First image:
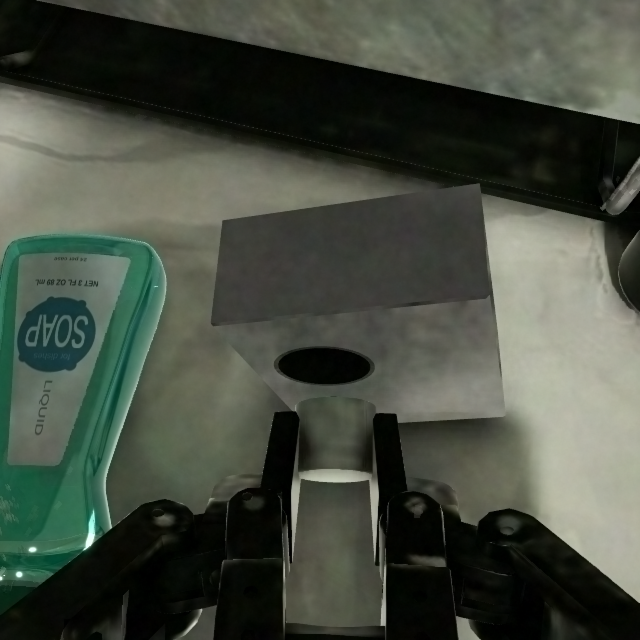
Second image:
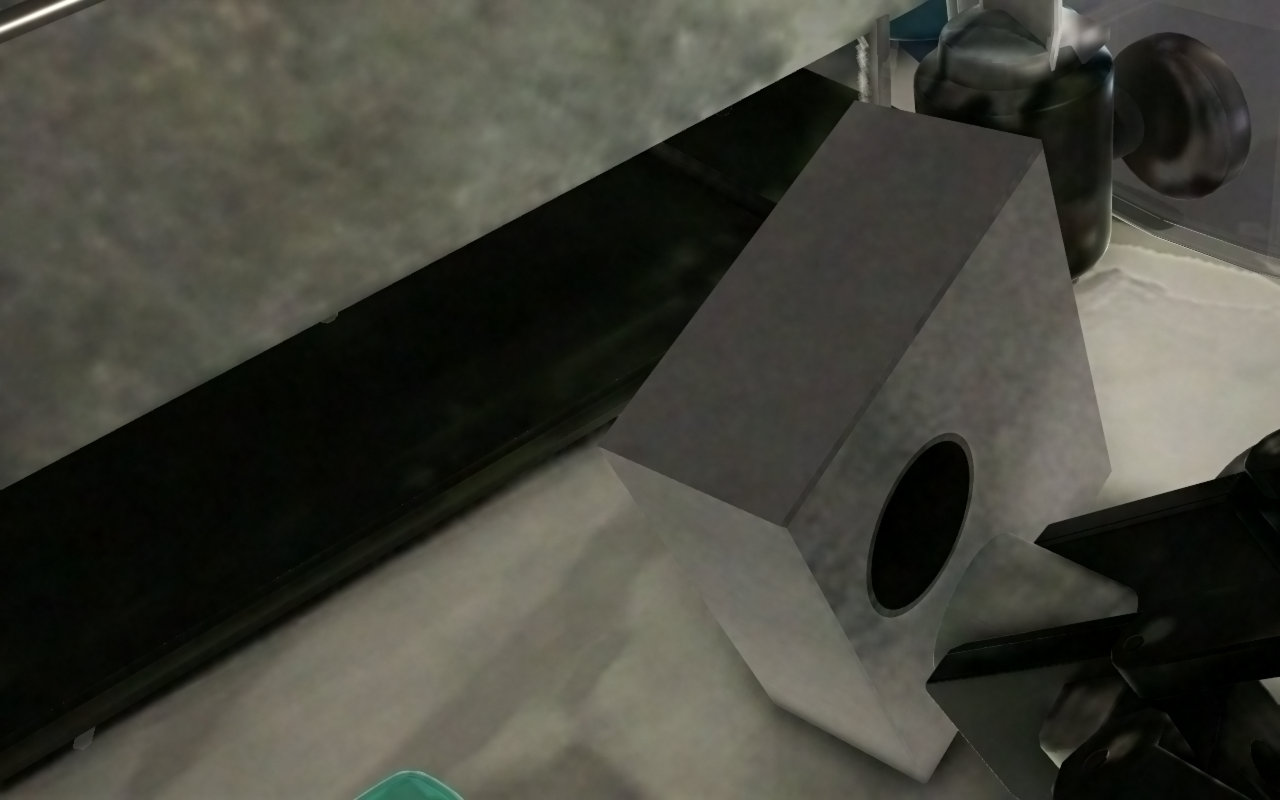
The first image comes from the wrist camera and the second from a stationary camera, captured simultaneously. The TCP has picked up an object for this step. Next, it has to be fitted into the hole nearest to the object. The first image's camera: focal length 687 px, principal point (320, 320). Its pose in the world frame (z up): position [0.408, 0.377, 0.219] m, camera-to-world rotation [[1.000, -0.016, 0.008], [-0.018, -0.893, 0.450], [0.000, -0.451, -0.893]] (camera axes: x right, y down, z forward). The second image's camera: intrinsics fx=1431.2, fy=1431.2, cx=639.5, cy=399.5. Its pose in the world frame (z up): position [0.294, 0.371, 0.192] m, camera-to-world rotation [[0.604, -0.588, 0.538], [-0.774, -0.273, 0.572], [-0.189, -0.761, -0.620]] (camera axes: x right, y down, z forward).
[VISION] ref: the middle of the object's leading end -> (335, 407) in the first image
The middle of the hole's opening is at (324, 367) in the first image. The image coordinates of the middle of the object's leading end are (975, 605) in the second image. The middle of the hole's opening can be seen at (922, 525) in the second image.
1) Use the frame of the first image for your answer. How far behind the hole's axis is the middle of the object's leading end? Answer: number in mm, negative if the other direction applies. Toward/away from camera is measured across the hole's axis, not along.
16.3
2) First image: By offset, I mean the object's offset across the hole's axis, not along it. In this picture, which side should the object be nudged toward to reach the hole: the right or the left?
It should be nudged toward the left.
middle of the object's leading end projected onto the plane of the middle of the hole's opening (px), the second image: (942, 591)
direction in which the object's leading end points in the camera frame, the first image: [0.02, -0.92, 0.38]
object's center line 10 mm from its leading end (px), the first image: (335, 442)
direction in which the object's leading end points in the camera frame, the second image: [-0.76, -0.35, 0.54]
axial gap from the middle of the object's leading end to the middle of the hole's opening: 5.2 mm
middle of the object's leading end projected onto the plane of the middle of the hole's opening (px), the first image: (336, 389)
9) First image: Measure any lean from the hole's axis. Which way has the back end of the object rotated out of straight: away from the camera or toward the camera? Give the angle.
Away from the camera, 4°
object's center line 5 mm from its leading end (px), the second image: (1007, 621)
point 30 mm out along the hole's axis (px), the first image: (320, 481)
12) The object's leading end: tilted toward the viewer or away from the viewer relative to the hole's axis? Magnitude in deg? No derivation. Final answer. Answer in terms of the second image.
4° toward
